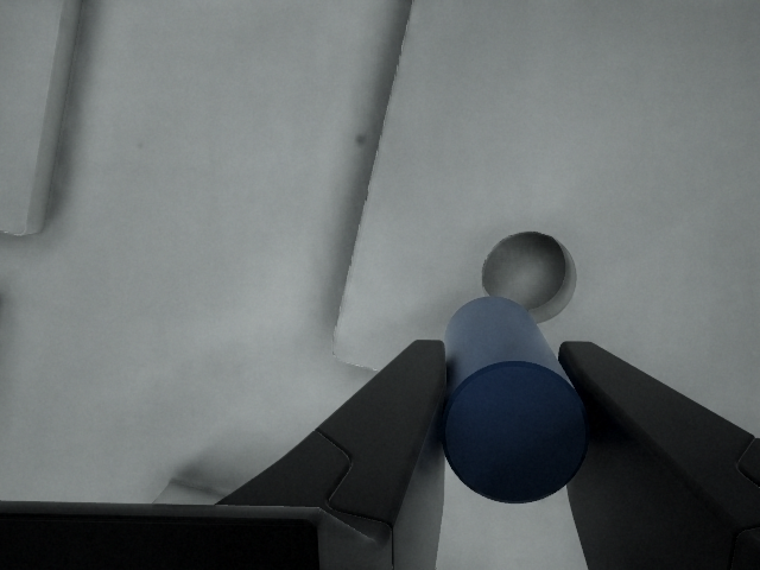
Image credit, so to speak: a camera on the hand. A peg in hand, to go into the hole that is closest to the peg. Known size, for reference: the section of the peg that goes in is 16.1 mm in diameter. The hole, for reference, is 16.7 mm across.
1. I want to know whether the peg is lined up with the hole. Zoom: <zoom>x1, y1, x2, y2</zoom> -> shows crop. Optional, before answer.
<zoom>370, 230, 680, 540</zoom>
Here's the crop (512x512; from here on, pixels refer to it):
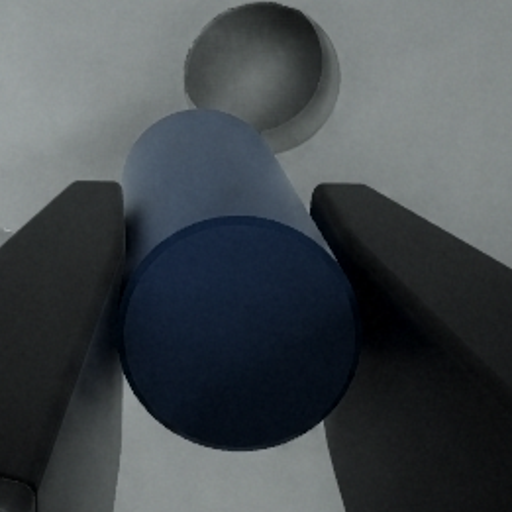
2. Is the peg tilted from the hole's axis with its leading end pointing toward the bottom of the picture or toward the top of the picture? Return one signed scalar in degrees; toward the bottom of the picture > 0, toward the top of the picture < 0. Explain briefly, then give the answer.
Leading end at [200, 186]
30 mm back along its center line: [218, 259]
If it were straight, that would be at [217, 269]
The difference has a component of 10.1 px toward the top of the picture
At about 12.14 px/mm, that's 10.1 / 12.14 = 0.8 mm
Its tail end leans asin(0.8 / 30) = 2° that way, so its leading end points toward the bottom of the picture
=> +2
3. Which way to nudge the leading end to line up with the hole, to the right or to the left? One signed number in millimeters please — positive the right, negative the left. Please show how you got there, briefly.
Leading end at [200, 186], hole at [261, 79]
Gap along the axis ≈ 12.8 mm
Pushed straight in, it lands at [195, 160]
Its miss has a component of 64.3 px to the left
Scale that way ≈ 9.17 px/mm
Offset = 64.3 / 9.17 = 7.0 mm
=> +7.0
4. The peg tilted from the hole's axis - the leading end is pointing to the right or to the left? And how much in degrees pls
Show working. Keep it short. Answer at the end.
Leading end at [200, 186]
30 mm back along its center line: [218, 259]
If it were straight, that would be at [217, 269]
The difference has a component of 0.6 px to the right
At about 12.65 px/mm, that's 0.6 / 12.65 = 0.0 mm
Its tail end leans asin(0.0 / 30) = 0° that way
=> 0°
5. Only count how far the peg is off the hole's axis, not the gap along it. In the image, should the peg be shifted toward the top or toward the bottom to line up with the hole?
Toward the top
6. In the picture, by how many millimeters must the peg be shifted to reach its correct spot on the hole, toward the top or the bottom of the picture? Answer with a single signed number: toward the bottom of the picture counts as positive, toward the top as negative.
-9.2 mm
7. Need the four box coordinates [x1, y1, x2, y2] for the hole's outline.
[184, 2, 338, 154]
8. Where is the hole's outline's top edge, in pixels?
[263, 2]
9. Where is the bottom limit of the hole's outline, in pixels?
[259, 155]
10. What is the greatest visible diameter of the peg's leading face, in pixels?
159 px
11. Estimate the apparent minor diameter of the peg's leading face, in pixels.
154 px
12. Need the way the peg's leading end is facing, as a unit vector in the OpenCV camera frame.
[0.09, -0.13, 0.99]
